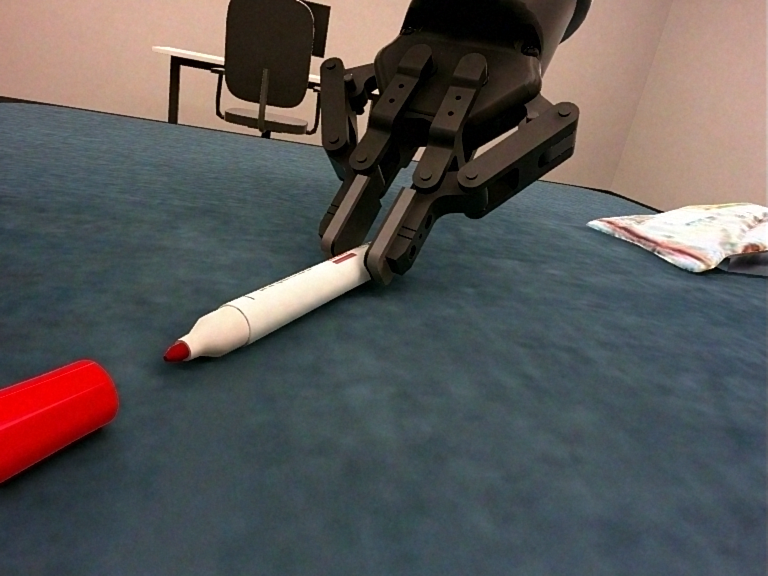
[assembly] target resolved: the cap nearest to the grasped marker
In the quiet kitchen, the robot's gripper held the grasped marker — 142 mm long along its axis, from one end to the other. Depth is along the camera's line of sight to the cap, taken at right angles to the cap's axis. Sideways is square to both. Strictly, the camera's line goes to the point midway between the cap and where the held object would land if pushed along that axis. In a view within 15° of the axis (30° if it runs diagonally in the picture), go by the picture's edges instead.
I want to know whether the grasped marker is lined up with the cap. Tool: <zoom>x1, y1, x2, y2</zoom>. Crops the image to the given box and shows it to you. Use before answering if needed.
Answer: <zoom>0, 250, 260, 510</zoom>
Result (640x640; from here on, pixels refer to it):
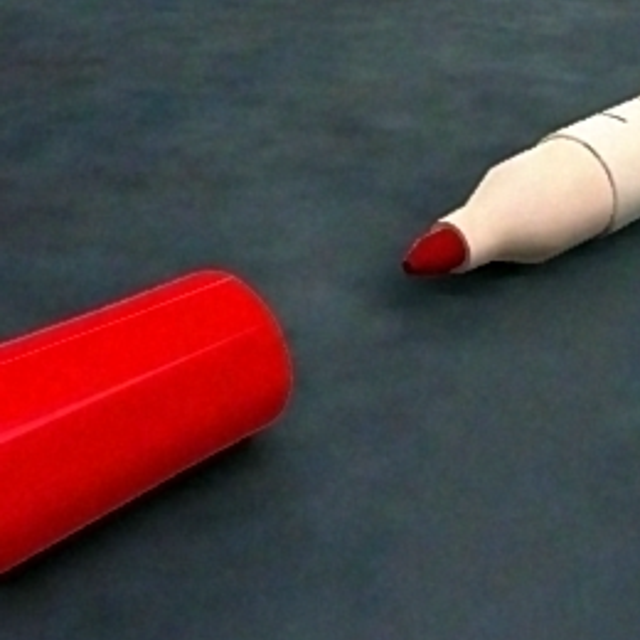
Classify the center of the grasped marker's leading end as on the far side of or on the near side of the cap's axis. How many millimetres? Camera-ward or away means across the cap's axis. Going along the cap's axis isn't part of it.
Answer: Far side, 5.4 mm
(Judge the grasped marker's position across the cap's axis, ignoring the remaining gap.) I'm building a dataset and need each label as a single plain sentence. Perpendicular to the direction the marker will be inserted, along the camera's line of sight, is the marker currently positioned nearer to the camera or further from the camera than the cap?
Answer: It is positioned further from the camera.
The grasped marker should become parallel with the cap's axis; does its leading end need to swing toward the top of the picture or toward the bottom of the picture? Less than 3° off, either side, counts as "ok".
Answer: ok
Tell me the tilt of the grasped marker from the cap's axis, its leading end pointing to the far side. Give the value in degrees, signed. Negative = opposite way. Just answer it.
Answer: 2
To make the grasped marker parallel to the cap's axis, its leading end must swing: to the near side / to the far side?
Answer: Near side
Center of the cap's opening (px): (234, 347)
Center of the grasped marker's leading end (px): (407, 267)
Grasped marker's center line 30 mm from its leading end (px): (593, 178)
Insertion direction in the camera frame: [-0.44, 0.25, -0.86]
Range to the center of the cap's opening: 14.1 cm
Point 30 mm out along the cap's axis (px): (476, 237)
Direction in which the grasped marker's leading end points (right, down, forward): [-0.46, 0.27, -0.85]
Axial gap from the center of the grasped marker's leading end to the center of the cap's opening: 24.4 mm
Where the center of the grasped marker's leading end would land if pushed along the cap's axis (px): (203, 360)
